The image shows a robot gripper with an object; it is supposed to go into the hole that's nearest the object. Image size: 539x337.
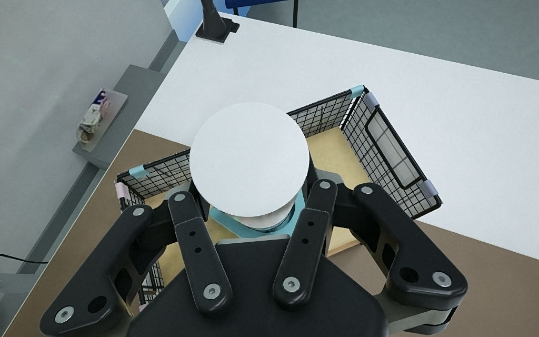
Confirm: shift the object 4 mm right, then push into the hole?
No. Swing the object's top 9° away from the camera, pivoting on its leading end. Then make that move, and slide it straight in.
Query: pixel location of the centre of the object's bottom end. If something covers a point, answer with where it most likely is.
(262, 202)
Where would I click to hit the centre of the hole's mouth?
(266, 204)
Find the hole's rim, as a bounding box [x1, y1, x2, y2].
[238, 177, 295, 232]
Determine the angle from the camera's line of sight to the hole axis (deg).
16°
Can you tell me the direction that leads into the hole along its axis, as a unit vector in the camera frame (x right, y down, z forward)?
[0.04, 0.38, 0.92]
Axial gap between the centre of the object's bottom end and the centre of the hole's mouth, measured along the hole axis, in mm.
Hard to tell from this far: probably 0 to 23 mm. A closer look would help.
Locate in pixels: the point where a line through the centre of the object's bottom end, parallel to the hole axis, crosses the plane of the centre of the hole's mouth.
(263, 205)
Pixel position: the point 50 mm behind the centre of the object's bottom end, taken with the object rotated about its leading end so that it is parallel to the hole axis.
(259, 188)
